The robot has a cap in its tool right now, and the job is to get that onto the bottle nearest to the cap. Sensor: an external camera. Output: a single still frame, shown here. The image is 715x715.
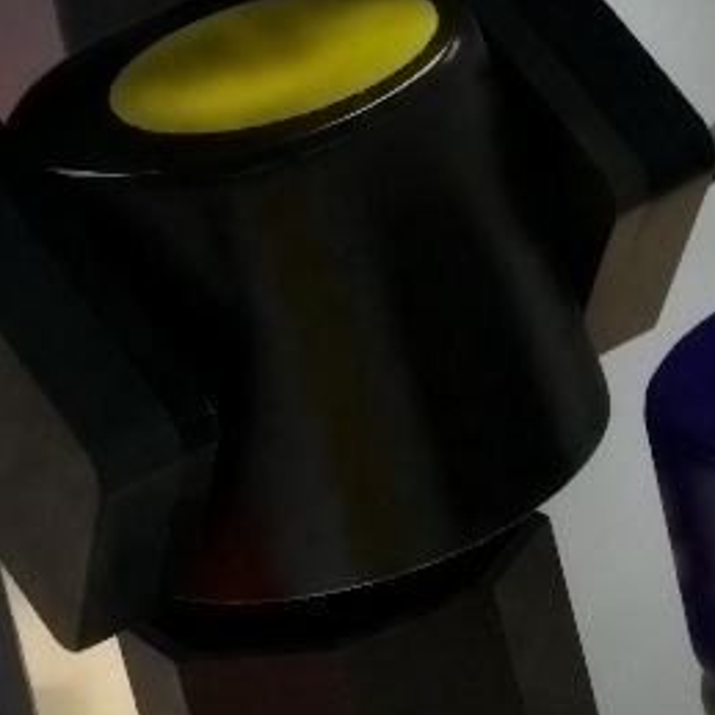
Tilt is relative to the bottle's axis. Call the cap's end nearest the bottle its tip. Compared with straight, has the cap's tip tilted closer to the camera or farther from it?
Farther from the camera.

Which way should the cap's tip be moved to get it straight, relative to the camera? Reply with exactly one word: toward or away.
toward

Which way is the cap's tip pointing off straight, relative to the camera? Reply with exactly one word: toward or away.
away

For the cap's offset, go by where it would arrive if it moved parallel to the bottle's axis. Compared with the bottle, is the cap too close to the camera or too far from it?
Too far

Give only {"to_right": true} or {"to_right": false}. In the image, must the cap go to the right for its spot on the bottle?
{"to_right": false}

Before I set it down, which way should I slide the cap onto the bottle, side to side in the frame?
Left

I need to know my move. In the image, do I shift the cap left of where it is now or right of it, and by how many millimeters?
Left of it, 3 mm

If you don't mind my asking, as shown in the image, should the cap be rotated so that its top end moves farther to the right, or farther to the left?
Its top end should move 2° farther to the right.
